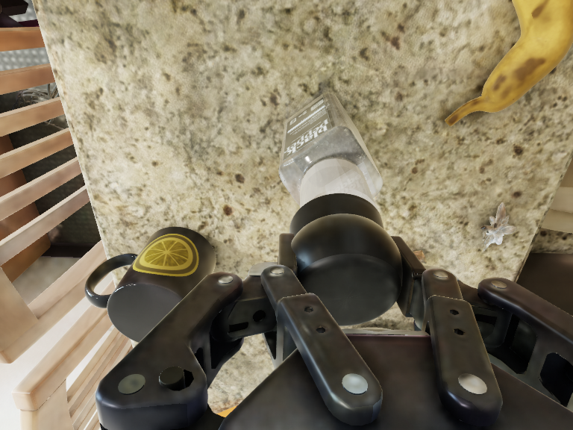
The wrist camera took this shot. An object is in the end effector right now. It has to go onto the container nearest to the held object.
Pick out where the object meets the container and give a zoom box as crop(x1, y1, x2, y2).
crop(250, 130, 450, 330)
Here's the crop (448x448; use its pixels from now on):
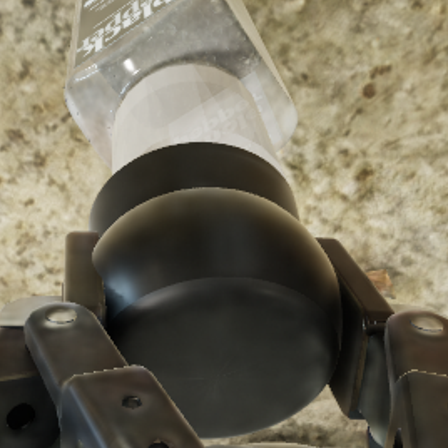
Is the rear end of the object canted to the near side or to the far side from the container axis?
Far side
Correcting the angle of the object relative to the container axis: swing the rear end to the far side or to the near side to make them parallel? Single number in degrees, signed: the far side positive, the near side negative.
-9
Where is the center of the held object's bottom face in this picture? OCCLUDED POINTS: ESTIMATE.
(191, 225)
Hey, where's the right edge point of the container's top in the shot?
(291, 194)
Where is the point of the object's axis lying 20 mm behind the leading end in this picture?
(201, 287)
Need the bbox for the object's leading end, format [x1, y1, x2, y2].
[88, 140, 296, 297]
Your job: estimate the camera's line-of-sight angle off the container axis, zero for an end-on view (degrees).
32
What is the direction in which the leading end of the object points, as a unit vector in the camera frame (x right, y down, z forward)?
[0.00, -0.62, 0.78]
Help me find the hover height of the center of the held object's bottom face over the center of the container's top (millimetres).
6
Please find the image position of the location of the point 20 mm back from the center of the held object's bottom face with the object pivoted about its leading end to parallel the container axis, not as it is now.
(200, 277)
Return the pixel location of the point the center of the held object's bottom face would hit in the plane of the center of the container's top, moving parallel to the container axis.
(189, 211)
